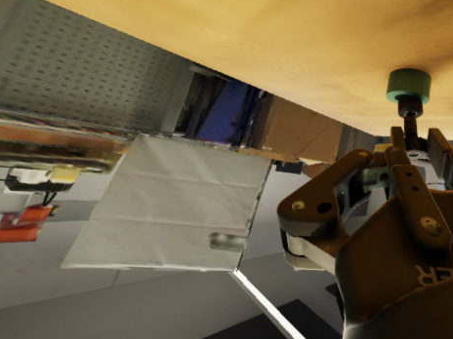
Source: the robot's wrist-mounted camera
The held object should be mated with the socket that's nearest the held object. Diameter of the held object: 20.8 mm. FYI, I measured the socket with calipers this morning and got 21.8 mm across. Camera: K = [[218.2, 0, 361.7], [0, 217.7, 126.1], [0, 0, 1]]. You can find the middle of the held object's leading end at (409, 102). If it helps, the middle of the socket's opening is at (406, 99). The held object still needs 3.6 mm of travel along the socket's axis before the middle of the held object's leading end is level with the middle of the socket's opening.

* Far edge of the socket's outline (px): (406, 103)
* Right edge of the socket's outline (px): (419, 100)
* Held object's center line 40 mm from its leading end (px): (412, 144)
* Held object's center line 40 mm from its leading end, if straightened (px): (403, 147)
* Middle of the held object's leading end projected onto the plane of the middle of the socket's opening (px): (410, 98)
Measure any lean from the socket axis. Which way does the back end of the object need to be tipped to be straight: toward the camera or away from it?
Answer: The back end needs to be tipped away from the camera.
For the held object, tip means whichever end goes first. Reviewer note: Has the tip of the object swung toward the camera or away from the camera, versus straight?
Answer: The tip has swung 16° away from the camera.
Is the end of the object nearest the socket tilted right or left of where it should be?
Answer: left
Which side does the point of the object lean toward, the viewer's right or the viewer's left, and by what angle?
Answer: The viewer's left, 10°
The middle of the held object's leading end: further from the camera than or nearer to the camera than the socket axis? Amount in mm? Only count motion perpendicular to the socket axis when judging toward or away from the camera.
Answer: Can't tell exactly from this view: somewhere between 6.0 mm nearer and 5.0 mm further. A closer look or another angle would help.
